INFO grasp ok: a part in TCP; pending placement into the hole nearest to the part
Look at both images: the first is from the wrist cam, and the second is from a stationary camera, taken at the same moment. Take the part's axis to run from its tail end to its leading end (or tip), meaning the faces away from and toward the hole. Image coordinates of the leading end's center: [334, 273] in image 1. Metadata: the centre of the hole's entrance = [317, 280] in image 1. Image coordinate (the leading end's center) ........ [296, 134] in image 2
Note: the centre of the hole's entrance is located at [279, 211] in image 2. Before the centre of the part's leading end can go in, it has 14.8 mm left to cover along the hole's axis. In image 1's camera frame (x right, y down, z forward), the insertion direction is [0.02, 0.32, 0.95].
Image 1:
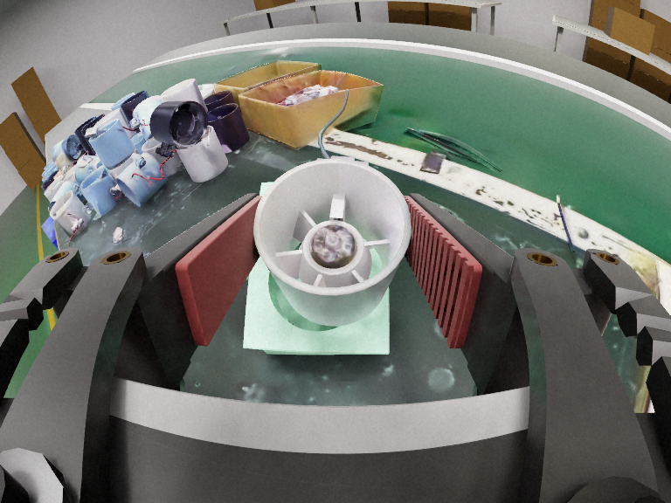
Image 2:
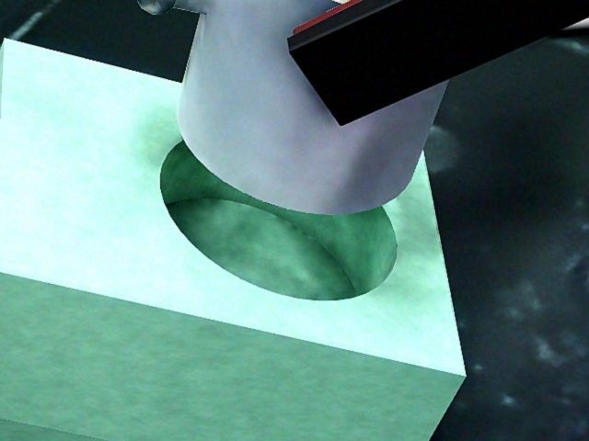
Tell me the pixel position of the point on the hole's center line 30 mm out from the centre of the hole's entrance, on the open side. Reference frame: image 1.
[312, 266]
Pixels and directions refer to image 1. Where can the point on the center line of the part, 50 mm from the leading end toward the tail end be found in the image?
[332, 224]
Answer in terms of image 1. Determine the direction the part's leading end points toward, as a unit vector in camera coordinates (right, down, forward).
[0.01, 0.42, 0.91]
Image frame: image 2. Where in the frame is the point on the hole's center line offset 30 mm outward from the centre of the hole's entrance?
[327, 111]
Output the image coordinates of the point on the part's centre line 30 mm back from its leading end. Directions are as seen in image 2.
[330, 28]
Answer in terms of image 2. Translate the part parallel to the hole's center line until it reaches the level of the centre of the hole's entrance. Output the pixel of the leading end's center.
[273, 183]
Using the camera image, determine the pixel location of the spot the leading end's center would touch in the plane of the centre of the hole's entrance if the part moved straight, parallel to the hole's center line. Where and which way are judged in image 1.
[335, 279]
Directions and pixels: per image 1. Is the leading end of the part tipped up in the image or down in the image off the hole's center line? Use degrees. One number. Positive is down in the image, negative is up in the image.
6
